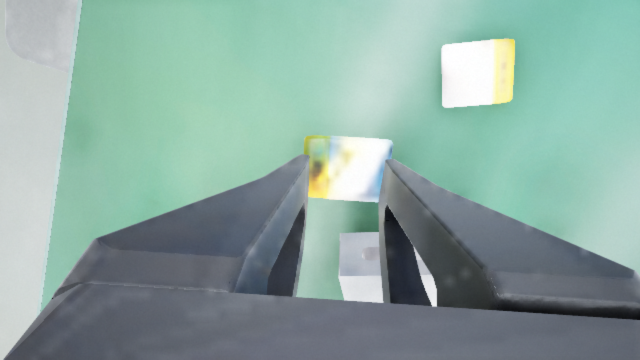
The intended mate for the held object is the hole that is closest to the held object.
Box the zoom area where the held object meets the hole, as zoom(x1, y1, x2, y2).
zoom(220, 80, 500, 360)
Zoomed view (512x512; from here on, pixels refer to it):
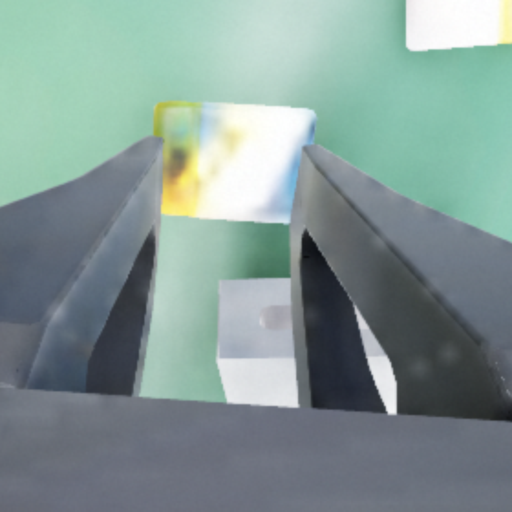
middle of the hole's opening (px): x=325, y=316
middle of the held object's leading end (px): x=225, y=216
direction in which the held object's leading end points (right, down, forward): [-0.03, 0.75, 0.66]
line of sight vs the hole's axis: 27.9°
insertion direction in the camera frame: [0.15, 0.60, 0.78]
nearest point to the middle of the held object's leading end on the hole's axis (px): x=324, y=216
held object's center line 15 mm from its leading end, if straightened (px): x=214, y=158
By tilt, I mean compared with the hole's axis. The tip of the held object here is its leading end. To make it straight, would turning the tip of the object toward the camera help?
No
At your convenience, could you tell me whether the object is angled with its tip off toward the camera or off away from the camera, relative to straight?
Toward
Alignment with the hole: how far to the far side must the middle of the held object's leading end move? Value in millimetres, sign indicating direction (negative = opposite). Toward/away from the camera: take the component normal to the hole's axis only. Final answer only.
-1.8
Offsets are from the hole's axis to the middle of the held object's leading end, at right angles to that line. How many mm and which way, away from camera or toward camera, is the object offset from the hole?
1.8 mm away from the camera.
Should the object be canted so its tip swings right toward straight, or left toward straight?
Right
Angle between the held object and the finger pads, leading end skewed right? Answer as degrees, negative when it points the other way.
0.0
